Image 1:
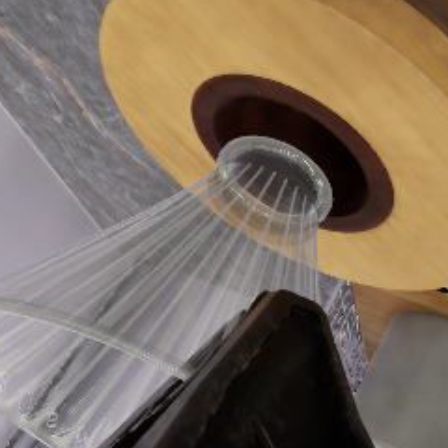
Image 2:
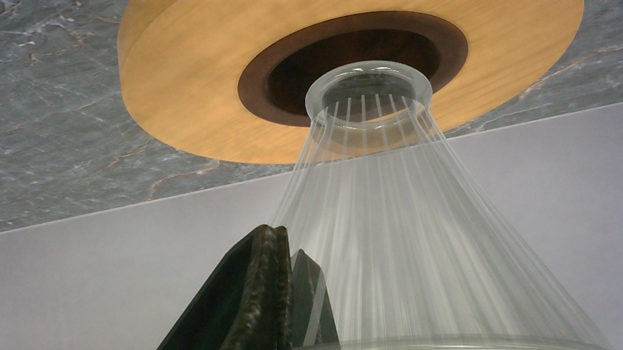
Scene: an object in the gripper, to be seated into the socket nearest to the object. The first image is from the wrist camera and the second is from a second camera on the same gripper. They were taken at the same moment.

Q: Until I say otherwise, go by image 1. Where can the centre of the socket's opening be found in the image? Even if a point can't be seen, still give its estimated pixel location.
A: [289, 161]

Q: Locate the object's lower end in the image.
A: [275, 180]

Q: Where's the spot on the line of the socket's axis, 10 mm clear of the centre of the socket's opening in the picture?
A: [271, 189]

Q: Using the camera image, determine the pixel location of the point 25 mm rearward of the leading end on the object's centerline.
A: [238, 249]

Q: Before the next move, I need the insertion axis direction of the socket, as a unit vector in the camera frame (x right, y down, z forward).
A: [0.46, -0.79, 0.40]

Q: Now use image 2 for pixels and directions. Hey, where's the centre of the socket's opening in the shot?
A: [353, 77]

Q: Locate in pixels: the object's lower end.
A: [368, 95]

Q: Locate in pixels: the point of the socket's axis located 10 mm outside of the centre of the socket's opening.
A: [360, 111]

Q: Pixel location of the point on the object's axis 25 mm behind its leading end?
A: [375, 179]

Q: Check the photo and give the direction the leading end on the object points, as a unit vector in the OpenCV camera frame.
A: [-0.04, -0.89, 0.46]

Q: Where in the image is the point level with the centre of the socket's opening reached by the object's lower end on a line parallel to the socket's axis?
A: [364, 79]

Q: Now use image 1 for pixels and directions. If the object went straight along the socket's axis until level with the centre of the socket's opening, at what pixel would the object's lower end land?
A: [284, 166]

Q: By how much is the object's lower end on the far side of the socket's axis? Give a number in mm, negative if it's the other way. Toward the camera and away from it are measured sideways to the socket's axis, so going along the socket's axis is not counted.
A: +3.7

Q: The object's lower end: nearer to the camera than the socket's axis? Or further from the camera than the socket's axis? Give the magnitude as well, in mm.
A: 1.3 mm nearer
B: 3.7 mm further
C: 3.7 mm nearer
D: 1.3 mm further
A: B

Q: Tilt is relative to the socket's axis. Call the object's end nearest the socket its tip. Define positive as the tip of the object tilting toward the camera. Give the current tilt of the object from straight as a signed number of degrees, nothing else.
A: -9

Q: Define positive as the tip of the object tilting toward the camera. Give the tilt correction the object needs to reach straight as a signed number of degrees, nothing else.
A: 9
